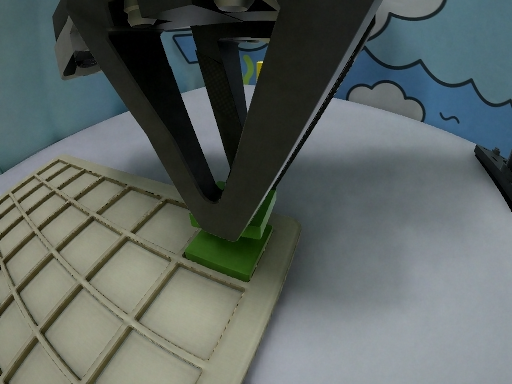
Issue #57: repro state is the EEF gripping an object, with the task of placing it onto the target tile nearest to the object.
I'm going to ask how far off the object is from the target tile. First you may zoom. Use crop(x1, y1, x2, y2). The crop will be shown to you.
crop(150, 170, 300, 320)
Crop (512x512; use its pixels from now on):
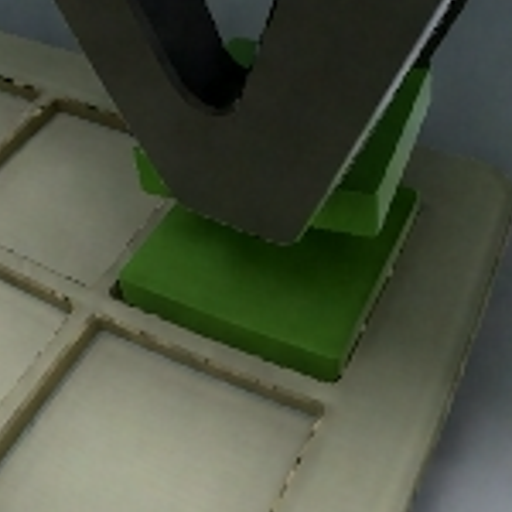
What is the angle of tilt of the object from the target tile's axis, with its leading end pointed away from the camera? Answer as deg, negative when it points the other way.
-5
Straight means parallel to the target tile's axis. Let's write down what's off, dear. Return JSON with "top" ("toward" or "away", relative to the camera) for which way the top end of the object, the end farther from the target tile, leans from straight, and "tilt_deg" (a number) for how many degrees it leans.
{"top": "away", "tilt_deg": 5}
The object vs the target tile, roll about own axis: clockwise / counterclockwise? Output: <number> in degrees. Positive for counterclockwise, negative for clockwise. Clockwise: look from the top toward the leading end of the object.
+5
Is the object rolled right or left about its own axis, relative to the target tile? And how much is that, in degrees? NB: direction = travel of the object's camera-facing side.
5° right
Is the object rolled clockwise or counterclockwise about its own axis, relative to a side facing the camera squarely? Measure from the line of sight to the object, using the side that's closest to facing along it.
clockwise
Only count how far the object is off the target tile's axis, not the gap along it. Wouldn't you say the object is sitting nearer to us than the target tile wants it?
No
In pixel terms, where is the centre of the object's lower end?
[295, 144]
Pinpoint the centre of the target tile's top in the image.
[274, 233]
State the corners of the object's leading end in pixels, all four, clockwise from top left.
[236, 73], [431, 99], [377, 239], [139, 192]
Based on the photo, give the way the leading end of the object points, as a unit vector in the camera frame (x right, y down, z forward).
[0.02, 0.86, 0.50]
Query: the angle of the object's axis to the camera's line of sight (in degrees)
55
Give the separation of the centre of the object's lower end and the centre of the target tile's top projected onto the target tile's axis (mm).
6.7
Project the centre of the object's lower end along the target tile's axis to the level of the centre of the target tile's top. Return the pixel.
[297, 188]
